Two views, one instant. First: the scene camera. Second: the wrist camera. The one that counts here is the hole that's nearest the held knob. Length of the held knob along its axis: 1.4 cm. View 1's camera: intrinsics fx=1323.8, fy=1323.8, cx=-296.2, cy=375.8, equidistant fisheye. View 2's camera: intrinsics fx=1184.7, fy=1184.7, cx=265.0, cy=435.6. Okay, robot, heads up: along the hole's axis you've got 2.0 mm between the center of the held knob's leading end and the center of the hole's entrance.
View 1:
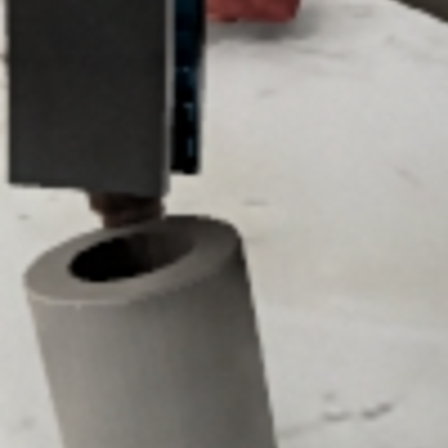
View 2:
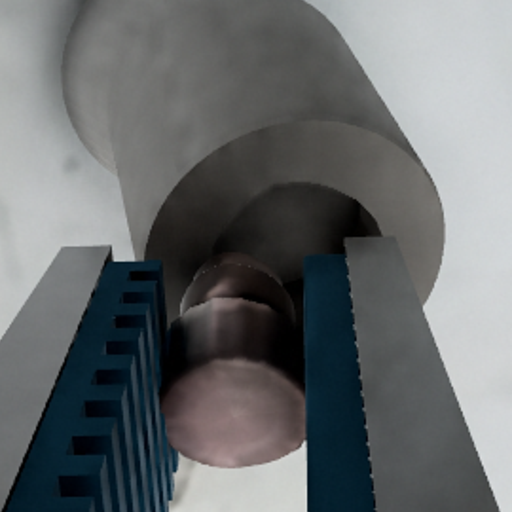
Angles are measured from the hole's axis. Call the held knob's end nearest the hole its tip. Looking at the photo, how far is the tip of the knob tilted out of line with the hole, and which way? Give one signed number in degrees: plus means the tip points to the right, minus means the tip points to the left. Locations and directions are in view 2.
13°
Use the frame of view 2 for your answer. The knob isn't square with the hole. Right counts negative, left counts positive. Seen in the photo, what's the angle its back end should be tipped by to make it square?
-13°
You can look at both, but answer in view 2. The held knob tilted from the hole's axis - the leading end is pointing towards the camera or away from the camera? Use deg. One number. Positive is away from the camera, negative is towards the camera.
-3
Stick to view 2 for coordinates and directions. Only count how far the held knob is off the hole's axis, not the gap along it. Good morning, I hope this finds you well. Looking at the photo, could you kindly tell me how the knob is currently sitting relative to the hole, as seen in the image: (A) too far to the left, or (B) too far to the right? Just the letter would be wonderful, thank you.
A
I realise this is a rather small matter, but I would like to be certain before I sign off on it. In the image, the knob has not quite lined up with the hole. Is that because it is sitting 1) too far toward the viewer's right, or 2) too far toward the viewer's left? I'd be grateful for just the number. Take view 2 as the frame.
2
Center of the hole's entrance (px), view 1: (131, 255)
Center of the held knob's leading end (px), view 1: (134, 221)
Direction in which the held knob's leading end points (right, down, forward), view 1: [0.29, 0.95, 0.10]
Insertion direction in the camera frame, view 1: [0.31, 0.89, 0.33]
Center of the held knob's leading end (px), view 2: (237, 288)
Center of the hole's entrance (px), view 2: (296, 264)
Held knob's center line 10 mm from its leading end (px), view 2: (232, 378)
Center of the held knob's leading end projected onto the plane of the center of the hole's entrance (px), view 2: (232, 274)
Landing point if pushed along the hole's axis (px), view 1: (138, 238)
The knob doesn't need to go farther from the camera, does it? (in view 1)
No, it doesn't.
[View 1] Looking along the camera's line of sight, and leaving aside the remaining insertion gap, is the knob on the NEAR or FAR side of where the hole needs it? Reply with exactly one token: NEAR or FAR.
FAR
